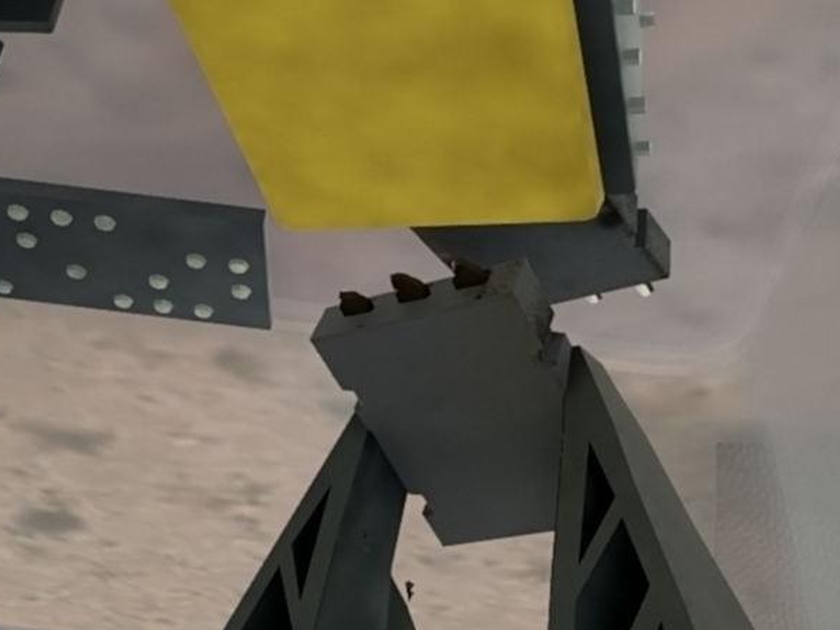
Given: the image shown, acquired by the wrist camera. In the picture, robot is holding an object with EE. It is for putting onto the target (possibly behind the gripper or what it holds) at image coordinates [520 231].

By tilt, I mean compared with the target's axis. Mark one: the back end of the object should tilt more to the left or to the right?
right
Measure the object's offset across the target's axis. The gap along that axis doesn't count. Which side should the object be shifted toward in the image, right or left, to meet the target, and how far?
Right, 1.6 mm
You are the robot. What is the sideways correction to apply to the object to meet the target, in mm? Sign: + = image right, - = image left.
+1.6 mm
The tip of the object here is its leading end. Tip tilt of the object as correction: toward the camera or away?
As correction, the tip should be tilted 18° toward the camera.
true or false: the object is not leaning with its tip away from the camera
false
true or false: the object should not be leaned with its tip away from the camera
true
